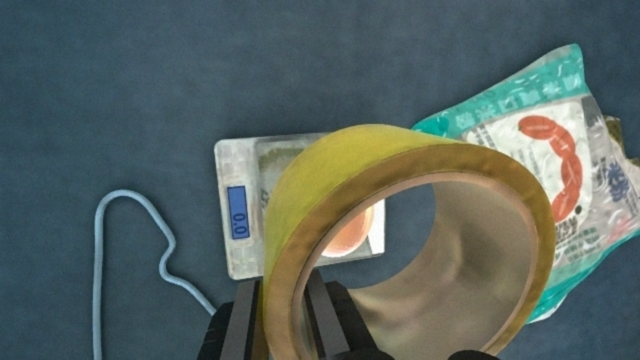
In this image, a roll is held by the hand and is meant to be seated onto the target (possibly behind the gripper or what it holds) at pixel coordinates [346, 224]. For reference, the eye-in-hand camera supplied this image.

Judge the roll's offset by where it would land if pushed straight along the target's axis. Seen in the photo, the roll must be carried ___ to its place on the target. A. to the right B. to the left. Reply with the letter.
B
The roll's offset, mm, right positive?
5.4 mm
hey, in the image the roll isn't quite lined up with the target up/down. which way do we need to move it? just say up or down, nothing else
down
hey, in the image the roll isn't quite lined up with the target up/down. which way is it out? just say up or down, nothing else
up
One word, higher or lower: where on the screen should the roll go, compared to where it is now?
lower
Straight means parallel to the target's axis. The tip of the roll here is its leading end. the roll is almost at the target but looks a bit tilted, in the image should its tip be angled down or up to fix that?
its tip should be angled down.
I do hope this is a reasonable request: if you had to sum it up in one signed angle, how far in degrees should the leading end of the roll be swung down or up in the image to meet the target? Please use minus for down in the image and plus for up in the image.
-9.1°
